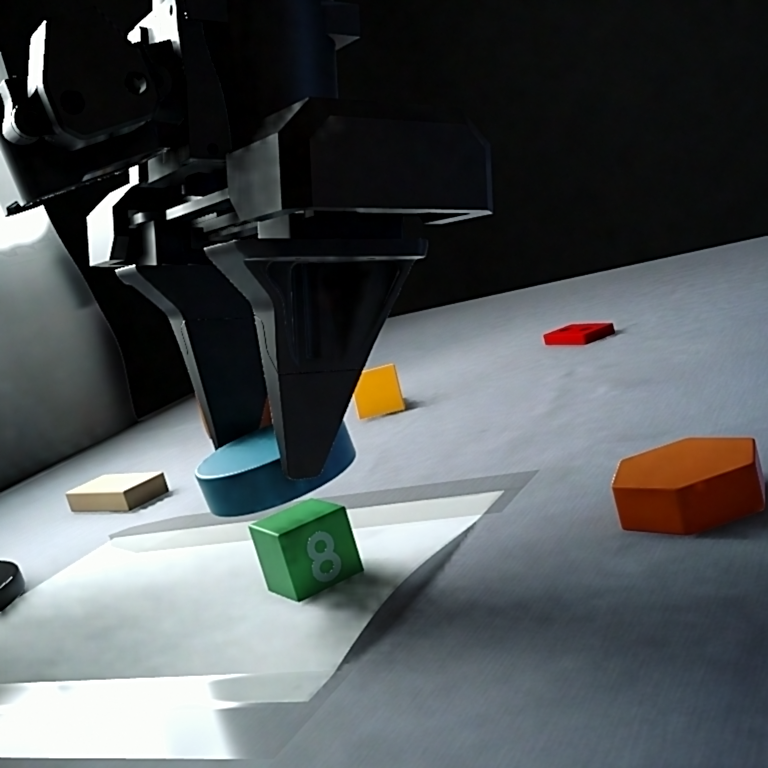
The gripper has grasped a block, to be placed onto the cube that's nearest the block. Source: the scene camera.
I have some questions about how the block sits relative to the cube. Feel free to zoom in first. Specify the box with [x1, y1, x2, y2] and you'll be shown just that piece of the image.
[170, 390, 420, 640]
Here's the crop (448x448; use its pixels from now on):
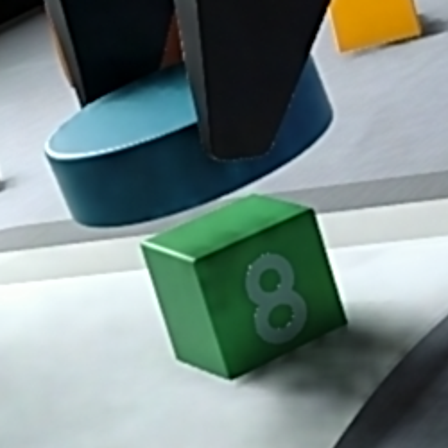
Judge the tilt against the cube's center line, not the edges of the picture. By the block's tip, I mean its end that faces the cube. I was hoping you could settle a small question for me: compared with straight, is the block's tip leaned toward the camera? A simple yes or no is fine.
No
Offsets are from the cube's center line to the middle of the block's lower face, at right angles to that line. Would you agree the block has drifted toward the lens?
Yes
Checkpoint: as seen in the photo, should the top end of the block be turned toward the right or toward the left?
right
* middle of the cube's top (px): [225, 224]
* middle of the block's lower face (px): [204, 164]
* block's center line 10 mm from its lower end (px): [184, 115]
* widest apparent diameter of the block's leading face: 282 px
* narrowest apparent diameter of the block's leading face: 73 px
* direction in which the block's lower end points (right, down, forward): [0.34, 0.92, 0.21]
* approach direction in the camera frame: [0.27, 0.95, 0.18]
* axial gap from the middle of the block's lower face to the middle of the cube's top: 16.6 mm
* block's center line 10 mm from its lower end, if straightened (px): [188, 113]
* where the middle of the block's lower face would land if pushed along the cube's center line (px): [230, 247]
